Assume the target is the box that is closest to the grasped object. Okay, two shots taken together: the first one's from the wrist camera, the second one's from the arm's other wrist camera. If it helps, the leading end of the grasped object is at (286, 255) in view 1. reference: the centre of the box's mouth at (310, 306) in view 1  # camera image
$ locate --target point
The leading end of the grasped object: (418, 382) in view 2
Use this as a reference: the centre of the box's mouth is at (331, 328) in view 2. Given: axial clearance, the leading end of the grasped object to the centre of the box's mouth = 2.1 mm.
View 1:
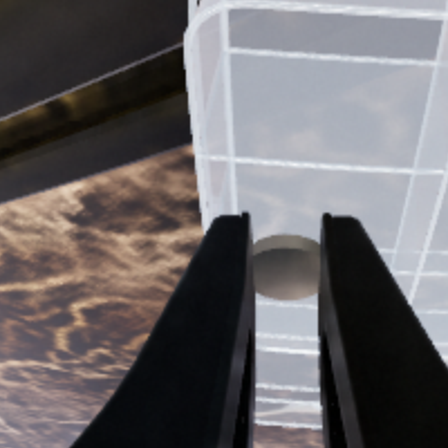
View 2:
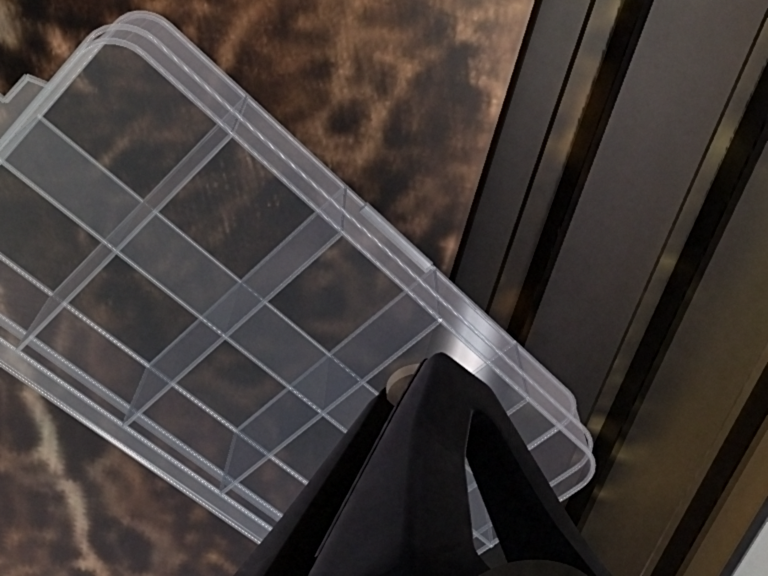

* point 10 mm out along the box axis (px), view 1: (306, 361)
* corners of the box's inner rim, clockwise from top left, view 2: (227, 336), (341, 235), (436, 319), (322, 410)
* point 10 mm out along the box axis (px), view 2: (328, 360)
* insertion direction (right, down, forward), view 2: [0.01, -0.51, 0.86]
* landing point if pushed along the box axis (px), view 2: (417, 376)
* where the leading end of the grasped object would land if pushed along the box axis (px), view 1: (288, 243)
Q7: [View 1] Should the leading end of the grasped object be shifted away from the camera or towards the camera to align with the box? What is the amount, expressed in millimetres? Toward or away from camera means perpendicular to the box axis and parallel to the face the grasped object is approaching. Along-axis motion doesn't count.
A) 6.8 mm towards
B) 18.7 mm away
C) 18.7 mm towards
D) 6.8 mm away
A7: B
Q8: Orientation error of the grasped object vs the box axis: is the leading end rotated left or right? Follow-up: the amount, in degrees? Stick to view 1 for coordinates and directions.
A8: left, 4 degrees
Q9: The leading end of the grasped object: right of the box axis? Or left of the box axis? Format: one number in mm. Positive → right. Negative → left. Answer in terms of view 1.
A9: -4.2
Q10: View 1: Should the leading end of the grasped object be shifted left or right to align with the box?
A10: right
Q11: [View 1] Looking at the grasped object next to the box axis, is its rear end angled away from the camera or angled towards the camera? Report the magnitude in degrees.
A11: towards, 8 degrees
